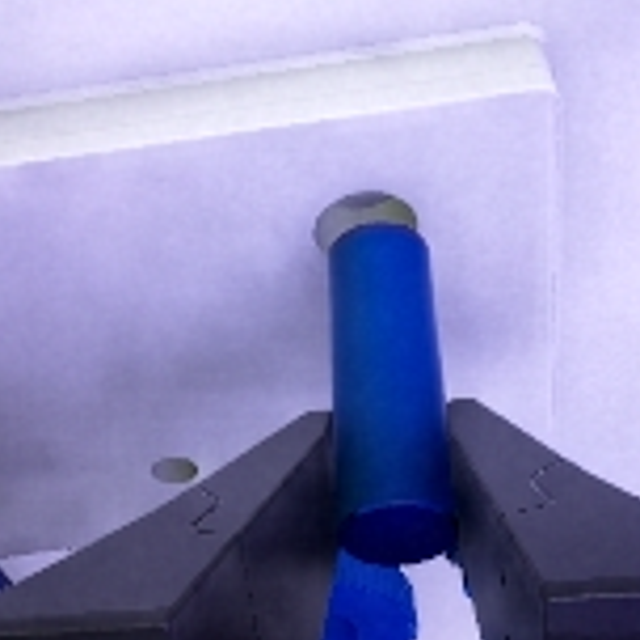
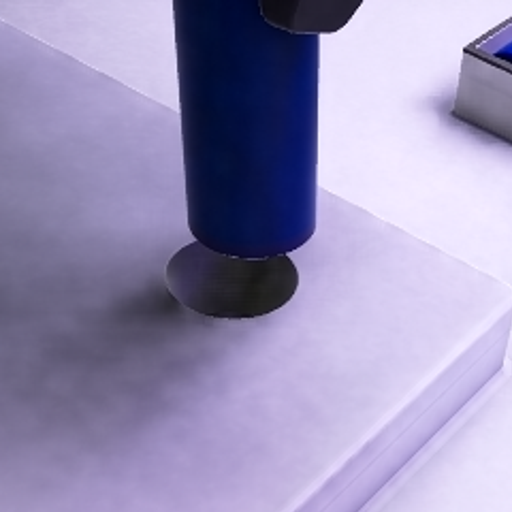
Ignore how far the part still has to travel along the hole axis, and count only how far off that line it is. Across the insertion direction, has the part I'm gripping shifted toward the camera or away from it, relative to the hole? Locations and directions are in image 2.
It has shifted away from the camera.
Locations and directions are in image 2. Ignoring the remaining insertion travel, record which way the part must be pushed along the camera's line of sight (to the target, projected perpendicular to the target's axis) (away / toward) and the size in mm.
Toward, 0.8 mm
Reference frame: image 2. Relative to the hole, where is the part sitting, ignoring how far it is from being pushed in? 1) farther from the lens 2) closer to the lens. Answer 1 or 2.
1
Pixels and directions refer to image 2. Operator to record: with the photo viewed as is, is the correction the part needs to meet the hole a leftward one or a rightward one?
Leftward
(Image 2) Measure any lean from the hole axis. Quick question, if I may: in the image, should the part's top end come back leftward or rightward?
It should come back 2.5° rightward.
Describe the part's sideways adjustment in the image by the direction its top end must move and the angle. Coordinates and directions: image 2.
Right, 2.5°
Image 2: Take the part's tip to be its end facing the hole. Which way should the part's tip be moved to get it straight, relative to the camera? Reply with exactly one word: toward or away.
away
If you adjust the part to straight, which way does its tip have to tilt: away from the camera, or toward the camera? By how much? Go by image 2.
Away from the camera, 2.0 degrees
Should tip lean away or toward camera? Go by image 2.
away
